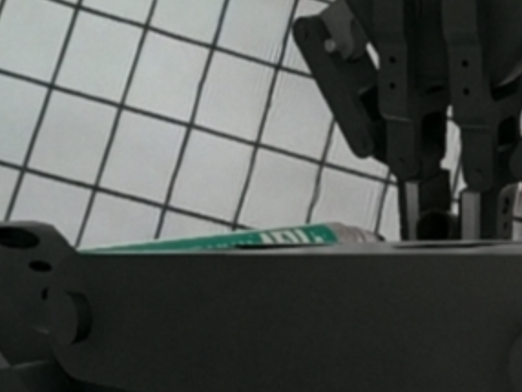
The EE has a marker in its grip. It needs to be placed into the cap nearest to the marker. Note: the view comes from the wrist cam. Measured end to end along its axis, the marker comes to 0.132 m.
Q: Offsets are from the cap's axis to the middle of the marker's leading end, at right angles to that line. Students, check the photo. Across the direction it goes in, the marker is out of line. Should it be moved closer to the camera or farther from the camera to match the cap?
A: Closer
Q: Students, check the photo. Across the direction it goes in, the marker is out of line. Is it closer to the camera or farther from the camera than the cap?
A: Farther
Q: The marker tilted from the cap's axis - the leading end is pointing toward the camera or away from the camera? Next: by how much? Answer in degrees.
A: Can't tell exactly from this view: somewhere between 21° toward and 29° away. I'd look again from closer, or from another side.
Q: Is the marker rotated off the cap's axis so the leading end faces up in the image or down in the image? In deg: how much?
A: Hard to tell from this view: somewhere between 51° up and 2° up. A closer look or another angle would help.
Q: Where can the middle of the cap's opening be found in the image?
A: [433, 229]
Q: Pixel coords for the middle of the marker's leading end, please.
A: [384, 240]
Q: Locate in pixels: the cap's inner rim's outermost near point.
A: [449, 232]
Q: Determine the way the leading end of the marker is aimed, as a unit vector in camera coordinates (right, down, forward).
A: [0.51, -0.05, 0.86]
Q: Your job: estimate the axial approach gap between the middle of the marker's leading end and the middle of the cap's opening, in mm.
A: 27.1 mm
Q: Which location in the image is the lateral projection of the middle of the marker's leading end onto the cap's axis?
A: [394, 220]
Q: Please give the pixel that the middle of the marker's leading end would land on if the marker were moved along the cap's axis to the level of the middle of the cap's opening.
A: [423, 246]
